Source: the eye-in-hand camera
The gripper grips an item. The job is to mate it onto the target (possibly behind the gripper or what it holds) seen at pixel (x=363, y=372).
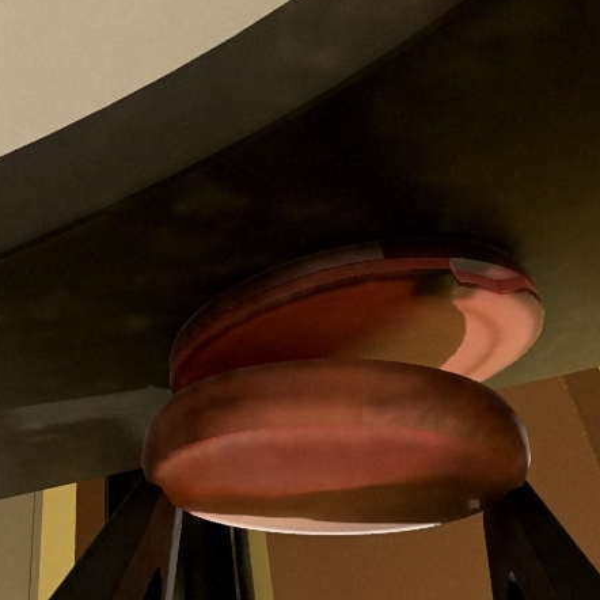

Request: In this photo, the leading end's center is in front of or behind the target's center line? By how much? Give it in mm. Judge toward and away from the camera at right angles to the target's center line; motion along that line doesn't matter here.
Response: 5 mm in front
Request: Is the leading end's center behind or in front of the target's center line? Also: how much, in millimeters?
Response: 5 mm in front
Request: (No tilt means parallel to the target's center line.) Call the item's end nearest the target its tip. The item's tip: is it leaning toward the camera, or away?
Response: away
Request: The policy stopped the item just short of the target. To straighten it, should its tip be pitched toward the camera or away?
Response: Its tip should be pitched toward the camera.
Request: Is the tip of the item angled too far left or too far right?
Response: Too far right
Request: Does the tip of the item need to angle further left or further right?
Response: Further left
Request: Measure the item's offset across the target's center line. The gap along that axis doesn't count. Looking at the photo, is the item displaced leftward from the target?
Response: Yes
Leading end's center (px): [333, 422]
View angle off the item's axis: 70°
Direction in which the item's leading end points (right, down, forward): [0.01, -0.77, 0.64]
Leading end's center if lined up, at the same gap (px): [375, 422]
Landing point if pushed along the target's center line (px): [323, 369]
